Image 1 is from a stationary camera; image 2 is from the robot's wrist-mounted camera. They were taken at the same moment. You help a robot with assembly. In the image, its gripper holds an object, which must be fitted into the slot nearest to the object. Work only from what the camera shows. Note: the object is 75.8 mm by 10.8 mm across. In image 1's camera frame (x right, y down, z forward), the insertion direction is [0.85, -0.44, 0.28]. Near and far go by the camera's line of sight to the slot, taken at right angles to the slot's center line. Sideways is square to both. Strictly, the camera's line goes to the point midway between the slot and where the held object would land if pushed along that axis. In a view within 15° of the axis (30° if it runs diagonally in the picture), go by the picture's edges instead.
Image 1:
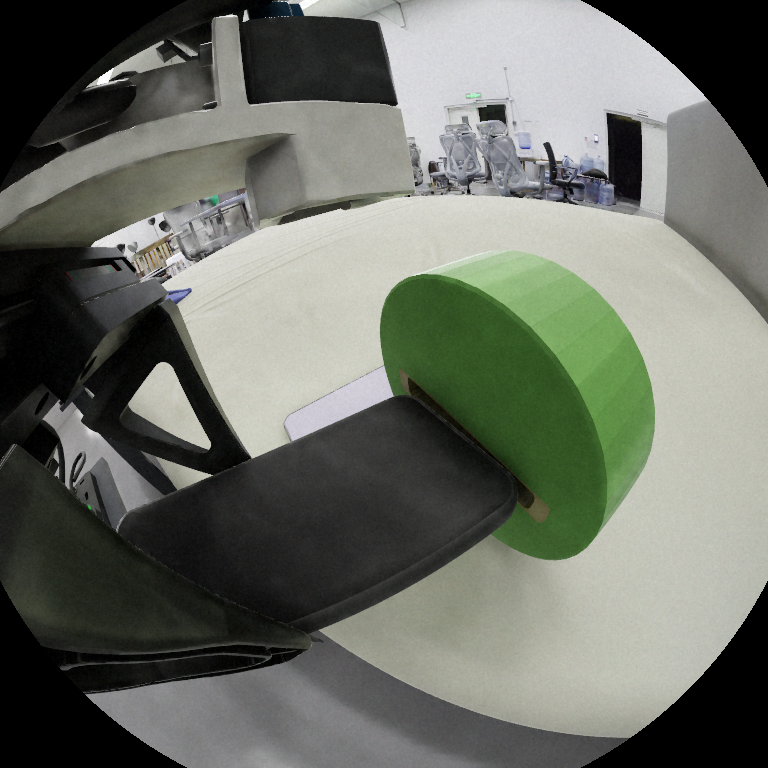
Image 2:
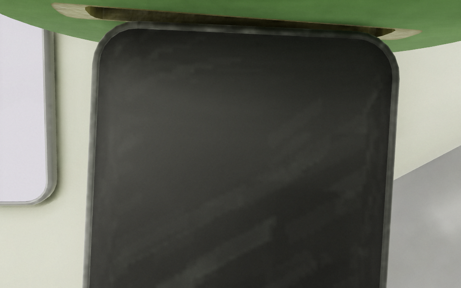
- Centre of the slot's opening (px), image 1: [462, 436]
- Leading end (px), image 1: [460, 438]
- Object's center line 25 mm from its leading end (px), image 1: [405, 468]
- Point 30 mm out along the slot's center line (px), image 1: [398, 477]
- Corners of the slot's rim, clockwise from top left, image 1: [406, 375], [536, 497], [527, 511], [409, 393]
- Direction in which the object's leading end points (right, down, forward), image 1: [0.87, -0.38, 0.31]
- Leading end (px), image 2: [246, 28]
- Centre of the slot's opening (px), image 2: [246, 24]
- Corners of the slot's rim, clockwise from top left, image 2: [81, 5], [400, 29], [375, 38], [93, 18]
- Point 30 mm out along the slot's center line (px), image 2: [241, 141]
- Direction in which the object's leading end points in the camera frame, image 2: [0.05, -1.00, -0.02]
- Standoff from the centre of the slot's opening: 1 mm
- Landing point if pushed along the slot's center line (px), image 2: [246, 23]
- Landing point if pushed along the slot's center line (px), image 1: [462, 436]
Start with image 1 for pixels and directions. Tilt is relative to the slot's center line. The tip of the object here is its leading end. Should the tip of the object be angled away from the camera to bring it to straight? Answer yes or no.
no
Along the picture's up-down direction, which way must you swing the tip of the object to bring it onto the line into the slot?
Upward
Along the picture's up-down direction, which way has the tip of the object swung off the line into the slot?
Downward
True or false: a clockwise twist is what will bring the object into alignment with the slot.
True
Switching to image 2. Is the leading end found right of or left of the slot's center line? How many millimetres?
0 mm
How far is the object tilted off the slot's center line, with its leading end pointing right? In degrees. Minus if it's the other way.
0.7
